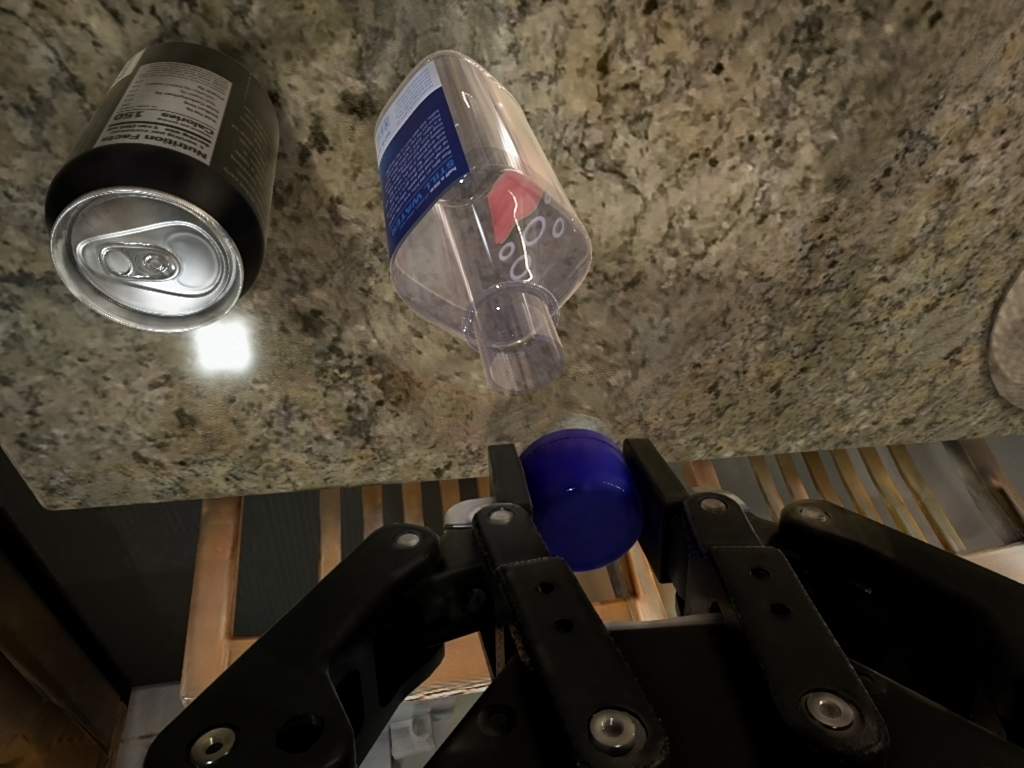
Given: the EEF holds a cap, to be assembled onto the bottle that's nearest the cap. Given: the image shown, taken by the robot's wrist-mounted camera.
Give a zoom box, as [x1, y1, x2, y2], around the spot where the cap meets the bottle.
[350, 260, 720, 630]
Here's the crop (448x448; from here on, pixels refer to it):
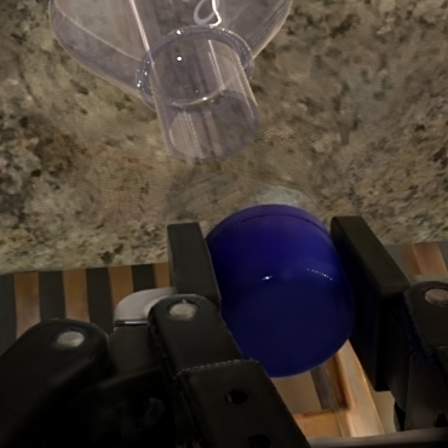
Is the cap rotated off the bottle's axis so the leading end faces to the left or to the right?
Right
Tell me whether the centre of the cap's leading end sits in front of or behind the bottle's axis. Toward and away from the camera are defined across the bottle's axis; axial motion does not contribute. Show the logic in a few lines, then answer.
Leading end at [264, 260], bottle at [212, 127]
Gap along the axis ≈ 37.8 mm
Pushed straight on, it lands at [226, 143]
Its miss has a component of 19.0 px away from the viewer
Scale that way ≈ 2.7 px/mm
Offset = 19.0 / 2.7 = 7.0 mm
Answer: Behind
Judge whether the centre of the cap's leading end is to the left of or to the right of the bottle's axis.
Right
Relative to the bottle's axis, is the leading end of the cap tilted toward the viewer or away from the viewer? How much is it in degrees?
Away, 16 degrees
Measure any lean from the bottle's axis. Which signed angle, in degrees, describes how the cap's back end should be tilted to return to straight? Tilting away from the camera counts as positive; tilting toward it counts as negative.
+16°
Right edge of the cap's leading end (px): [332, 241]
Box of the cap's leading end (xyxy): [195, 203, 333, 313]
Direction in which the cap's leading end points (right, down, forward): [-0.10, -0.50, 0.86]
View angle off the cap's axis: 40 degrees
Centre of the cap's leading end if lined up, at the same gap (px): [249, 246]
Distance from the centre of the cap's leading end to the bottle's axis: 7.4 mm
